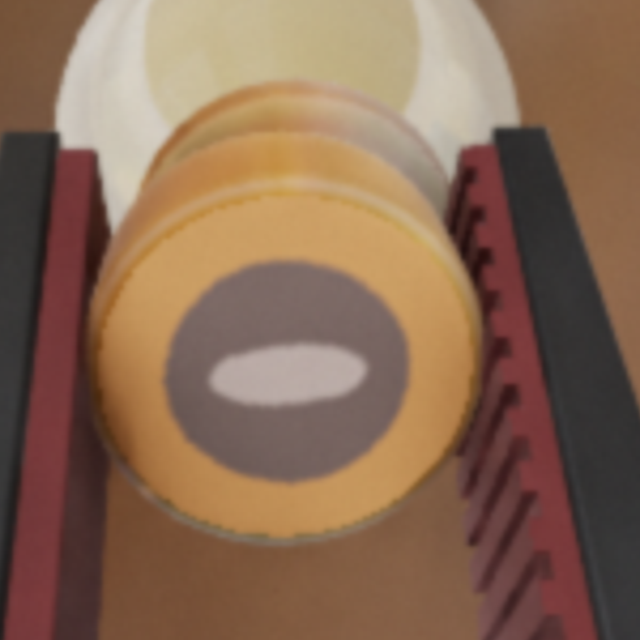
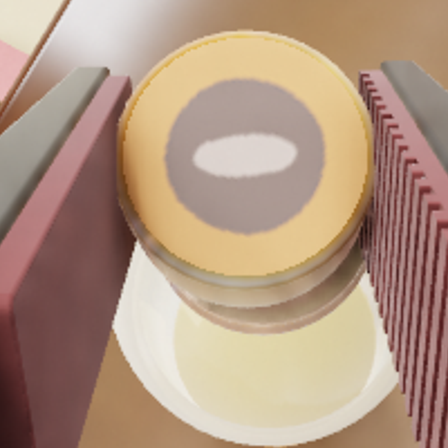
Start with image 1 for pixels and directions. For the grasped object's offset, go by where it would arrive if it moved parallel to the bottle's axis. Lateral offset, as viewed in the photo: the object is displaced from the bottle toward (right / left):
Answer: Left
